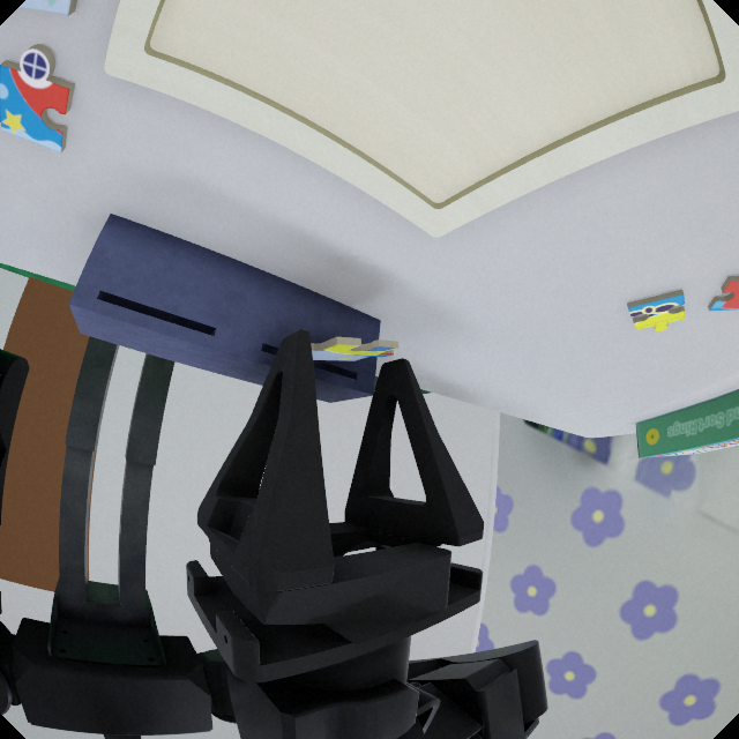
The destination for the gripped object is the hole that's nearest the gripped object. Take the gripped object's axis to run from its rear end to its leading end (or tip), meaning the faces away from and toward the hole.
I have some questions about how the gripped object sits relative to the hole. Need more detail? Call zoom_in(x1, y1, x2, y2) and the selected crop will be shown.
zoom_in(230, 290, 410, 470)
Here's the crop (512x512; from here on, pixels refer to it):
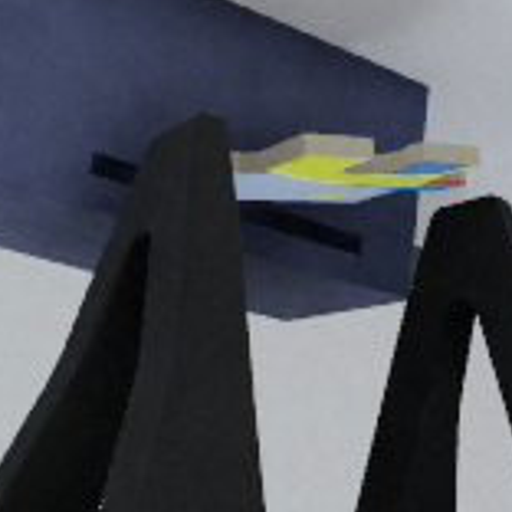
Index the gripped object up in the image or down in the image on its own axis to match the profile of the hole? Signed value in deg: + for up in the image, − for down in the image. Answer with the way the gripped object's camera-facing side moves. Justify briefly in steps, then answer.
Across its leading end, its midline runs from x=276, y=183 to x=278, y=200
Matched to the hole, that would run from x=278, y=183 to x=276, y=200
So it's rolled about 15° down in the image
Answer: 15
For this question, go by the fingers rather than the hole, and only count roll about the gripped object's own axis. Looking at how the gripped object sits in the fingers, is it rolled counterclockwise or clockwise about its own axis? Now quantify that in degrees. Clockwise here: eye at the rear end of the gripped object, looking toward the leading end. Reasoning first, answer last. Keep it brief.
Across its leading end, its midline runs from x=276, y=183 to x=278, y=200
Square in the fingers, that would run from x=278, y=183 to x=276, y=200
So it's rolled about 11° counterclockwise
Answer: counterclockwise, 11°
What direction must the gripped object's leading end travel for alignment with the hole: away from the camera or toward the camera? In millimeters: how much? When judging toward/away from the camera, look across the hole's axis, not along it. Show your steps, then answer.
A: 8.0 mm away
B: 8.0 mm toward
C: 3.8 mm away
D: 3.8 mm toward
Leading end at x=277, y=192, hole at x=235, y=207
Gap along the axis ≈ 6.5 mm
Pushed straight in, it lands at x=255, y=200
Its miss has a component of 20.6 px away from the camera
Scale that way ≈ 5.48 px/mm
Offset = 20.6 / 5.48 = 3.8 mm
Answer: D
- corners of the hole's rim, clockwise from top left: x=93, y=151, x=362, y=236, x=360, y=256, x=89, y=173
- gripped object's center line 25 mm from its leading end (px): x=382, y=155
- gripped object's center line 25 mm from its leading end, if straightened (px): x=380, y=154
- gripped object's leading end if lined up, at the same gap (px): x=257, y=199
